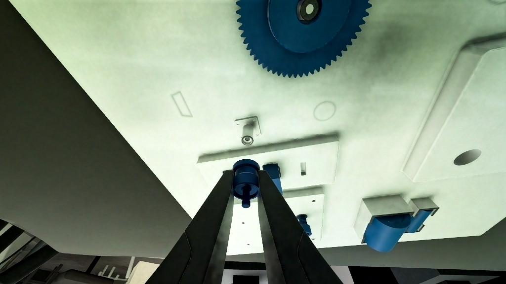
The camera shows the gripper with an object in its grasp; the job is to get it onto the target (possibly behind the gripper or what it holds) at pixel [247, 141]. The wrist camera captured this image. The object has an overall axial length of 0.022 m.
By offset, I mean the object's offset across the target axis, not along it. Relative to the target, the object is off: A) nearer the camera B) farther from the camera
A
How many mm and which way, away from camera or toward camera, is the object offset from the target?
3.4 mm toward the camera.
